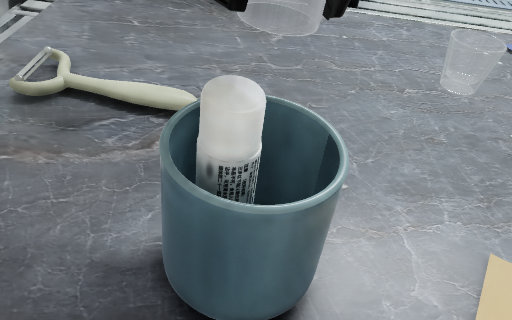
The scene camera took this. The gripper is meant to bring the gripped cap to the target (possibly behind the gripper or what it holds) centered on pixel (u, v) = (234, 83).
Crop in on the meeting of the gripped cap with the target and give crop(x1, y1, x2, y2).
crop(170, 0, 370, 200)
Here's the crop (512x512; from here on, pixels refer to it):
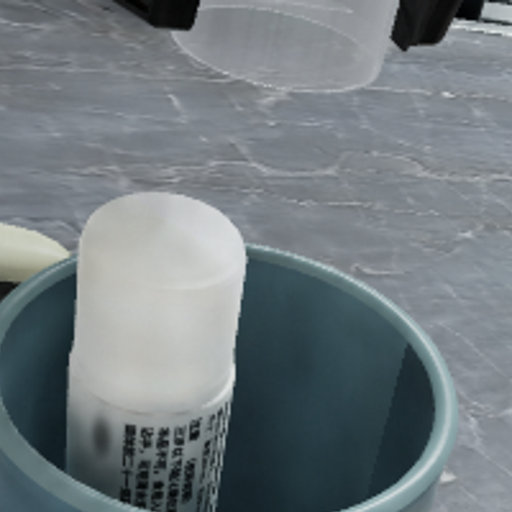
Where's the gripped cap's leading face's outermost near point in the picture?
(275, 88)
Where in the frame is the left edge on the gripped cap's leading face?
(169, 26)
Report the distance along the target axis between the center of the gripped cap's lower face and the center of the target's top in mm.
27.0 mm
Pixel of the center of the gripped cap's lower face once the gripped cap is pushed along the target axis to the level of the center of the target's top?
(246, 241)
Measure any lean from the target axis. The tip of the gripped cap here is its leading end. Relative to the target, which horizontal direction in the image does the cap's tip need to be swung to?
Right
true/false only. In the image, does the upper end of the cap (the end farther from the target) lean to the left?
false
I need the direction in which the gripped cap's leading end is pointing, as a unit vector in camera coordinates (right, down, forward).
[-0.17, 0.77, 0.62]
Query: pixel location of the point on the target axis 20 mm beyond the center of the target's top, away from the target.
(176, 74)
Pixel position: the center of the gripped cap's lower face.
(275, 46)
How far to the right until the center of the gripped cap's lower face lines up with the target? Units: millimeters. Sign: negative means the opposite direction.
-11.6
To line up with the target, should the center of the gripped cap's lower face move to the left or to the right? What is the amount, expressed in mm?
Left, 11.6 mm
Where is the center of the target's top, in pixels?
(163, 214)
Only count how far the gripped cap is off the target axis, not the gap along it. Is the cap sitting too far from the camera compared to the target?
No
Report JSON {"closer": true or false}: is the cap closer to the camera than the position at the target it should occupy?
{"closer": true}
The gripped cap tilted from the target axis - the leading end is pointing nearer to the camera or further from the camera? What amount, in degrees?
Nearer, 1 degree
